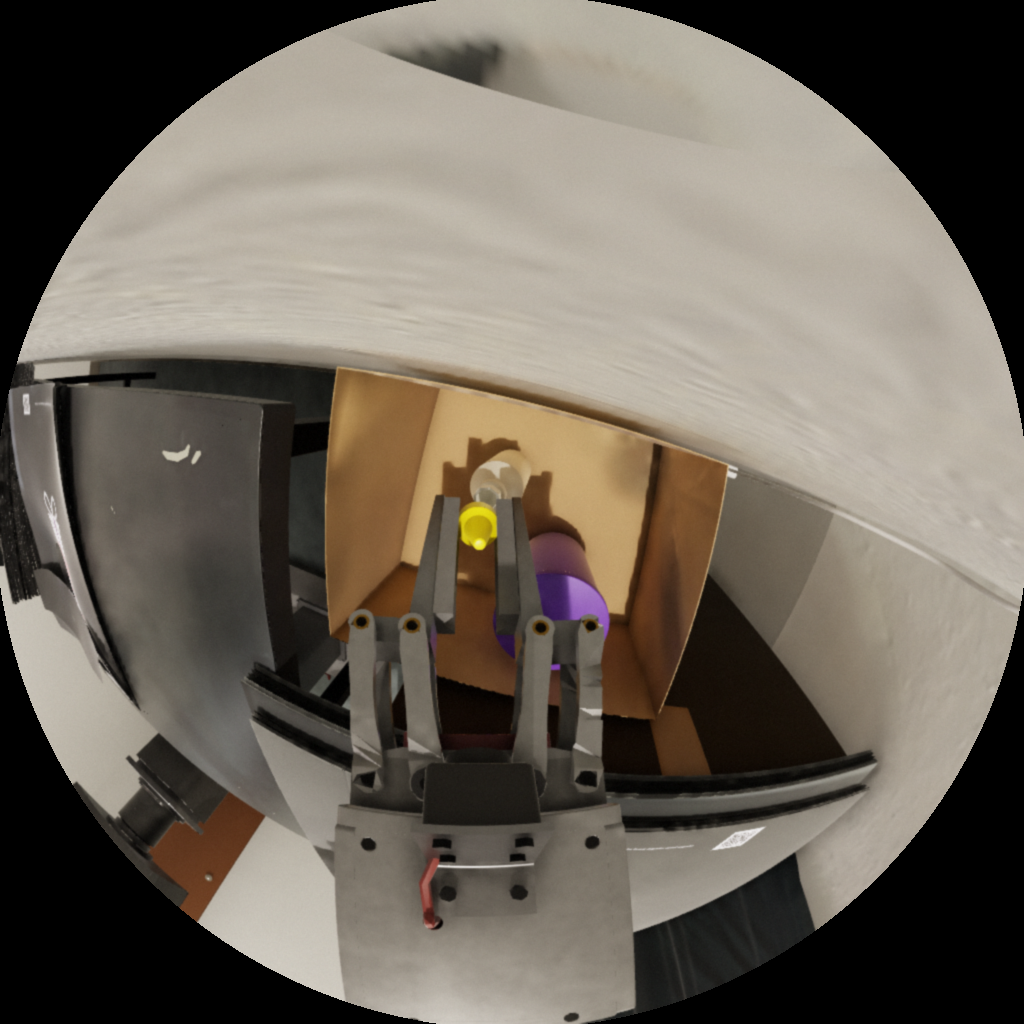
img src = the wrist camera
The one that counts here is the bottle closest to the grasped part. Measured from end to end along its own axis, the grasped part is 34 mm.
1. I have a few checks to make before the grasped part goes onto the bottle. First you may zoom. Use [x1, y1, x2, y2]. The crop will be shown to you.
[420, 460, 520, 560]
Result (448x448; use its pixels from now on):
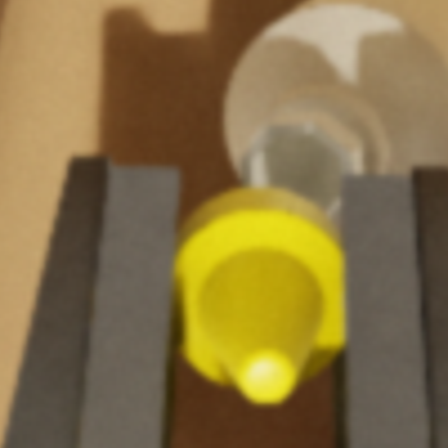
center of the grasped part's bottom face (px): [258, 272]
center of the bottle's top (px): [297, 180]
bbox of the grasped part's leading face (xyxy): [167, 184, 348, 358]
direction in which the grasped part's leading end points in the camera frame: [-0.11, -0.26, 0.96]
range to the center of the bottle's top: 20.1 cm
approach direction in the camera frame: [0.12, -0.26, 0.96]
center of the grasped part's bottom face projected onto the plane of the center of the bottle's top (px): [301, 212]
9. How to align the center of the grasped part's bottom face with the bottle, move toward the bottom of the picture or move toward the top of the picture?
up
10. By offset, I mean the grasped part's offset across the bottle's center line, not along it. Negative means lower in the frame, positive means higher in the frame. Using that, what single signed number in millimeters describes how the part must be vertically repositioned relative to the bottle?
+4.1 mm
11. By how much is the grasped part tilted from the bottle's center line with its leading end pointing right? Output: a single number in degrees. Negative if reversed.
-13.2
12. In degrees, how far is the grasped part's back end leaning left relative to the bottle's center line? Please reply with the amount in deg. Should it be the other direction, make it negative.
-13.2
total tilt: 13.2°
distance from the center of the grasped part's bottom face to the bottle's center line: 4.2 mm
